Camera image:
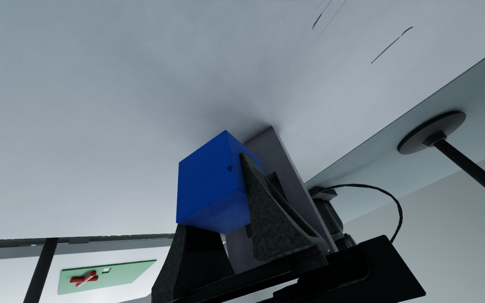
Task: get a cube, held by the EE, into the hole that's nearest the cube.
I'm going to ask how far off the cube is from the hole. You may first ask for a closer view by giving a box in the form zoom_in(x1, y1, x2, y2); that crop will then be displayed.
zoom_in(140, 120, 310, 290)
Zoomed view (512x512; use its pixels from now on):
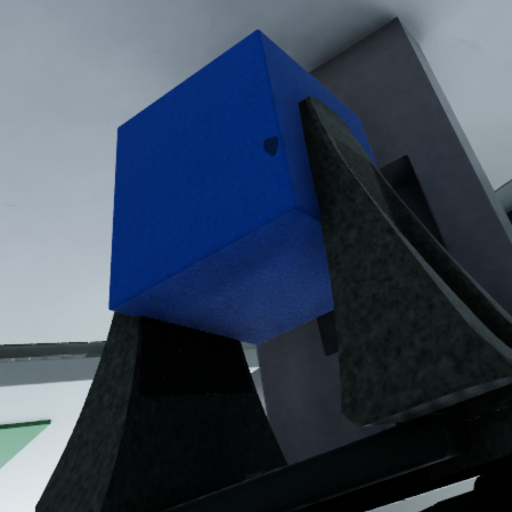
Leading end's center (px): (312, 226)
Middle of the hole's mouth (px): (368, 251)
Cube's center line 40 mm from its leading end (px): (216, 174)
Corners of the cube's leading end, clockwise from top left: (237, 191), (361, 118), (415, 273), (258, 346)
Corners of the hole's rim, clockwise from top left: (292, 215), (407, 154), (467, 296), (325, 357)
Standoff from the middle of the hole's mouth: 34.5 mm
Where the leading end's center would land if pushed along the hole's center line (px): (367, 252)
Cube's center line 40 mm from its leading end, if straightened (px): (220, 181)

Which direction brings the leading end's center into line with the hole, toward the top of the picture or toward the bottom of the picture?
Up

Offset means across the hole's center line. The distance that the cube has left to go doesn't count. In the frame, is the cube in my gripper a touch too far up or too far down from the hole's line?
down

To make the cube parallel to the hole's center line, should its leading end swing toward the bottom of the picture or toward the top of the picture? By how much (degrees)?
Up, 1°

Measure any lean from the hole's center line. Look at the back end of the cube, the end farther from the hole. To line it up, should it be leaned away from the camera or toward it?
Toward it

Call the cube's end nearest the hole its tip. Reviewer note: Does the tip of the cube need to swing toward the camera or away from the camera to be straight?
The tip needs to swing 3° away from the camera.
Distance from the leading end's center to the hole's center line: 0.6 mm
